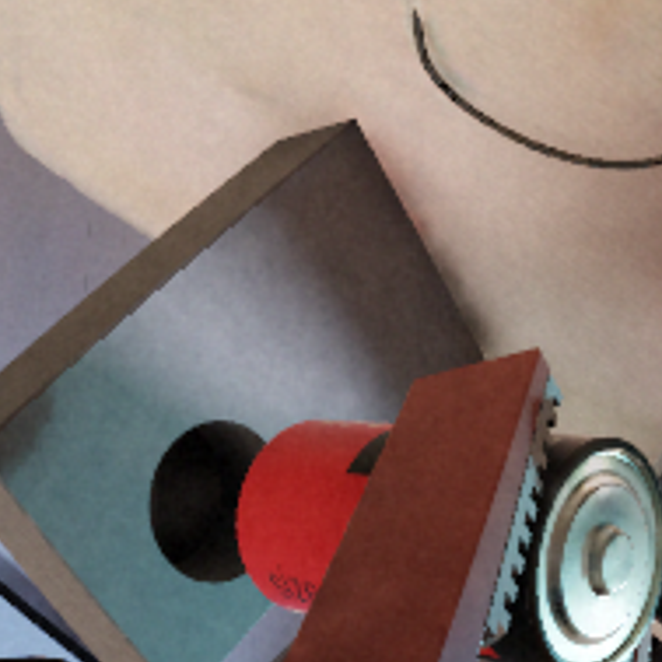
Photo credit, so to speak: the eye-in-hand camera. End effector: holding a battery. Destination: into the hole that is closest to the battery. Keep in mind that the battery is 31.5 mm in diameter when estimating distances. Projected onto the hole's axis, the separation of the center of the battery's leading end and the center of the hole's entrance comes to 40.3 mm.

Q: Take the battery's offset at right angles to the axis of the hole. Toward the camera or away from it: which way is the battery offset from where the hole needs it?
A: Toward
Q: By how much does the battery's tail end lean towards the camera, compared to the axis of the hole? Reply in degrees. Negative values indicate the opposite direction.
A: -1.3
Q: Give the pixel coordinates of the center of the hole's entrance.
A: (219, 502)
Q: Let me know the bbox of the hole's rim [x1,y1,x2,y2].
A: [149, 420, 284, 583]
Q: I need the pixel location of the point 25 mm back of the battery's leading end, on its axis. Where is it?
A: (423, 533)
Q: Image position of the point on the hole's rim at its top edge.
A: (231, 421)
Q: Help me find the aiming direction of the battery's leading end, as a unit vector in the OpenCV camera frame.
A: [-0.66, -0.03, 0.75]
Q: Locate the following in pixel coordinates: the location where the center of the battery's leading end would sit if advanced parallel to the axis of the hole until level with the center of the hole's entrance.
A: (180, 496)
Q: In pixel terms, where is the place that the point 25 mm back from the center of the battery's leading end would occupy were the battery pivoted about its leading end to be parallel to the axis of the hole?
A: (420, 531)
